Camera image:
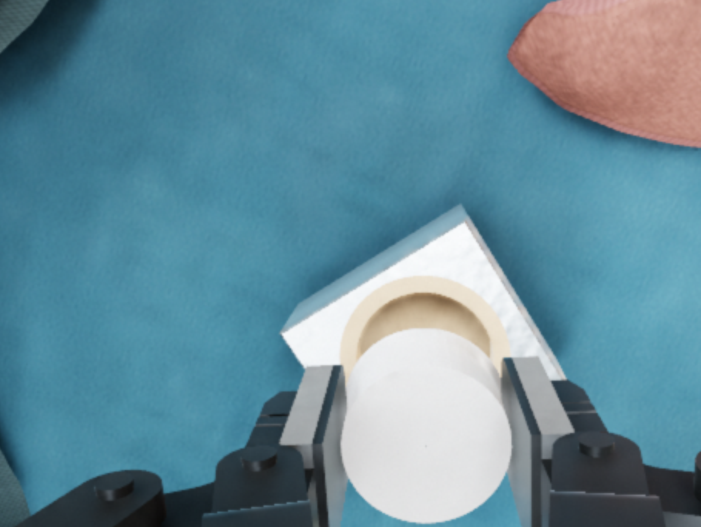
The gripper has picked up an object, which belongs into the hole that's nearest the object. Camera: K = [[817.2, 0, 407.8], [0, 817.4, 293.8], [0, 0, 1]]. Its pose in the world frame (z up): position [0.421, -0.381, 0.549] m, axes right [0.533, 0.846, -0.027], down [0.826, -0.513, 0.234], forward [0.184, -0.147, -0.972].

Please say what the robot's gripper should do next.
Shift the object 1.9 mm further from the camera. Then slide it straight in.
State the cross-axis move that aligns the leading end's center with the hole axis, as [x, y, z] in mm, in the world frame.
[1.4, -1.3, 0.0]
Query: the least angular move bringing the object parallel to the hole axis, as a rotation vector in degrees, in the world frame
[1, -1, 0]
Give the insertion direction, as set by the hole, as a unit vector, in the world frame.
[0.00, 0.00, -1.00]
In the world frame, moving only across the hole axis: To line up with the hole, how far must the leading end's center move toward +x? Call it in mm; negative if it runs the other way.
+1.4
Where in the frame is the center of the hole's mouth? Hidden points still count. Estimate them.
[424, 360]
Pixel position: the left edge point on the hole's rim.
[355, 358]
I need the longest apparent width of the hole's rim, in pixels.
138 px
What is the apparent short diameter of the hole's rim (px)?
132 px
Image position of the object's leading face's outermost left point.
[342, 405]
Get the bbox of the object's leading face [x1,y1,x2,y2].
[344, 328, 506, 482]
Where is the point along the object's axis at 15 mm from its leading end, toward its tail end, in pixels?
[426, 438]
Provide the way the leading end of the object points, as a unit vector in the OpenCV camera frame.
[0.01, -0.24, 0.97]
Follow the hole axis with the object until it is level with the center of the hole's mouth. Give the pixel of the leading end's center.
[426, 352]
